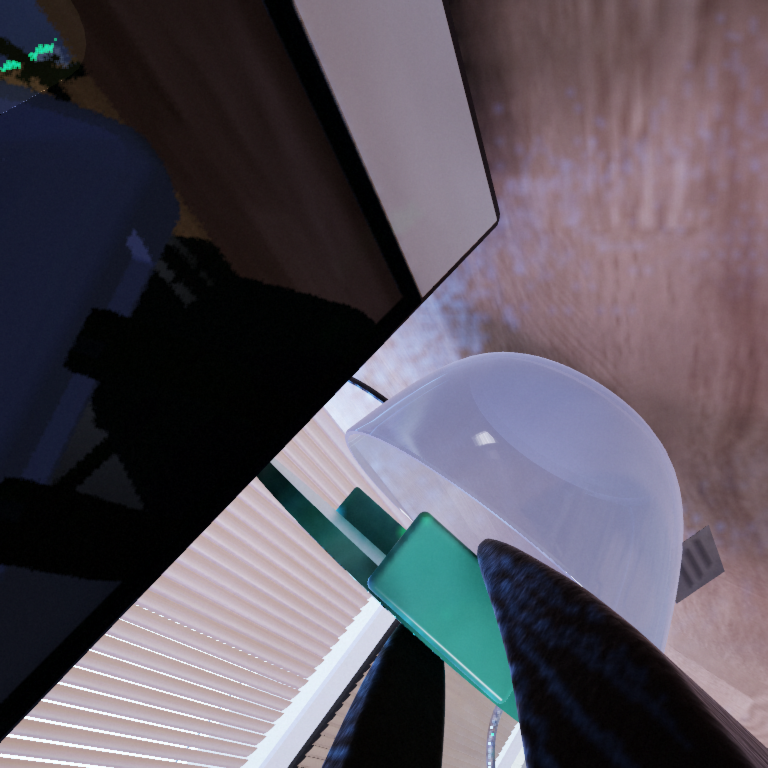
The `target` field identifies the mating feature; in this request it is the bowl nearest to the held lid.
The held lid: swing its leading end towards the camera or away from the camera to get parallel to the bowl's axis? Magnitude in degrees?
away, 3°
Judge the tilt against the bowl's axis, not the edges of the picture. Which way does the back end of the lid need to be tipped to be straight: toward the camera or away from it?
The back end needs to be tipped toward the camera.
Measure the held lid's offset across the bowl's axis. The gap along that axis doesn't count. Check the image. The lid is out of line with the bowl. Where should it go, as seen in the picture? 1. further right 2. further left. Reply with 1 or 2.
1
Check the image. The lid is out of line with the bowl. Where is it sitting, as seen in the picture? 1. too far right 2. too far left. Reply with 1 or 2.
2
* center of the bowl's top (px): (470, 547)
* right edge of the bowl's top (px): (631, 681)
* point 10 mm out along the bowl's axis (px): (455, 567)
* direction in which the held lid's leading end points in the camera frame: [0.65, -0.72, 0.26]
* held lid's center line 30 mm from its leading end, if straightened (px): (369, 588)
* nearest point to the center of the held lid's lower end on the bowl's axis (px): (458, 563)
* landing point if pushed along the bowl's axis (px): (428, 512)
